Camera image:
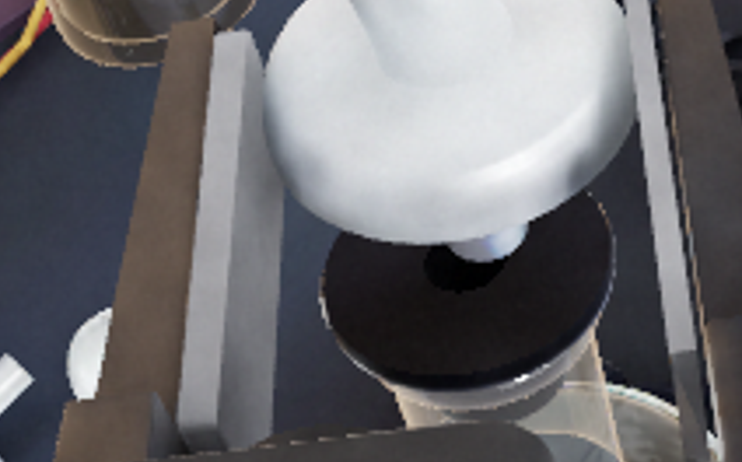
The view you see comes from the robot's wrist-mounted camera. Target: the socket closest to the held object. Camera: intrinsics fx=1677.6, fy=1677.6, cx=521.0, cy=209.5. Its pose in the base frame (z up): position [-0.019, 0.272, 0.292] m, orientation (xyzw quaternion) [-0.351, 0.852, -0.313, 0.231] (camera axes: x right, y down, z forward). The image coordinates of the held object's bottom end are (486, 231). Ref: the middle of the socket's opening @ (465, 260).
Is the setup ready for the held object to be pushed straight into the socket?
Not yet. Tilt the held object's top 4 degrees further from the camera, pivoting on its bottom. Move the held object 3 mm to the left and 10 mm further from the camera. Then guide it straight in.
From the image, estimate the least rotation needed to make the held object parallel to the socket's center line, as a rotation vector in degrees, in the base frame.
[1, 4, 0]
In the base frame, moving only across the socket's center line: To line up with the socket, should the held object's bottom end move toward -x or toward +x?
+x
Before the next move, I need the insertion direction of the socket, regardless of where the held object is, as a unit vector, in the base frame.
[0.00, 0.00, -1.00]
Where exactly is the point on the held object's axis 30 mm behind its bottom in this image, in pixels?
(430, 12)
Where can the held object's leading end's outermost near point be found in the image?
(495, 262)
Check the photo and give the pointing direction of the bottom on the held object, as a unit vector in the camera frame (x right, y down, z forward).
[0.15, 0.65, 0.74]
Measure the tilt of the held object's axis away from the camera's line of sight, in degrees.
42 degrees
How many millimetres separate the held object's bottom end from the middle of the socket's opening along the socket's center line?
13 mm
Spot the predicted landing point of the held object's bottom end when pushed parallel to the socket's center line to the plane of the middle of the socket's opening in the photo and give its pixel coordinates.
(509, 316)
